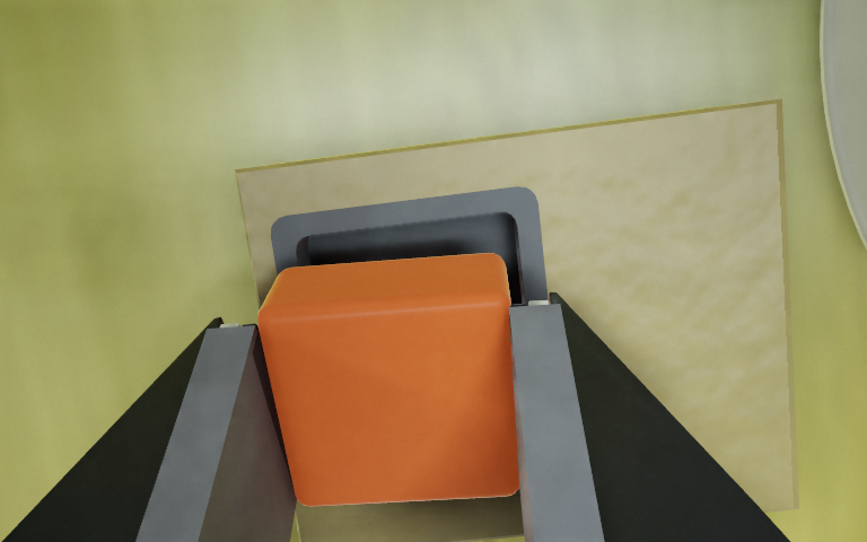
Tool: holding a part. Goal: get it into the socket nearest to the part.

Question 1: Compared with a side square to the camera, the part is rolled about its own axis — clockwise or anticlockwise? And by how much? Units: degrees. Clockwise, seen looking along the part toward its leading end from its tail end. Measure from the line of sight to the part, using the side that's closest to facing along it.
Anticlockwise, 13°
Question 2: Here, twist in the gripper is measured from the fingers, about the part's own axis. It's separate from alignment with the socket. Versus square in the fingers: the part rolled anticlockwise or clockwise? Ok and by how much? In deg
0°
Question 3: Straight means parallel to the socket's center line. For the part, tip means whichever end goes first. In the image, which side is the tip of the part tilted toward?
Left
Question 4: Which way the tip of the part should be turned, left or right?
It should be turned to the right.
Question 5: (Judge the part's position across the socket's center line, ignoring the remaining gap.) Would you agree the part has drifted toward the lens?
No
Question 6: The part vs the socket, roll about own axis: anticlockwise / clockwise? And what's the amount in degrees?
Clockwise, 2°
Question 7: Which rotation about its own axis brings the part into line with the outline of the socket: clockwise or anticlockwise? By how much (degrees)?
Anticlockwise, 2°
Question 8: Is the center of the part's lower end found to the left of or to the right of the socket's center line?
Left
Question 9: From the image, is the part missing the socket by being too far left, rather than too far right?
Yes
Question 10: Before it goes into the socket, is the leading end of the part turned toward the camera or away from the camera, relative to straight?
toward
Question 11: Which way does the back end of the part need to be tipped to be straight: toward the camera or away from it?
The back end needs to be tipped toward the camera.
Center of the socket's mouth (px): (418, 331)
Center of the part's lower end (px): (402, 353)
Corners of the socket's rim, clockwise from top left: (293, 237), (515, 210), (538, 422), (327, 445)
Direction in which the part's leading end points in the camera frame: [0.03, -0.42, 0.91]
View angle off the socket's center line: 16°
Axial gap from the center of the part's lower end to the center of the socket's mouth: 7 mm
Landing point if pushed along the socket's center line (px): (406, 339)
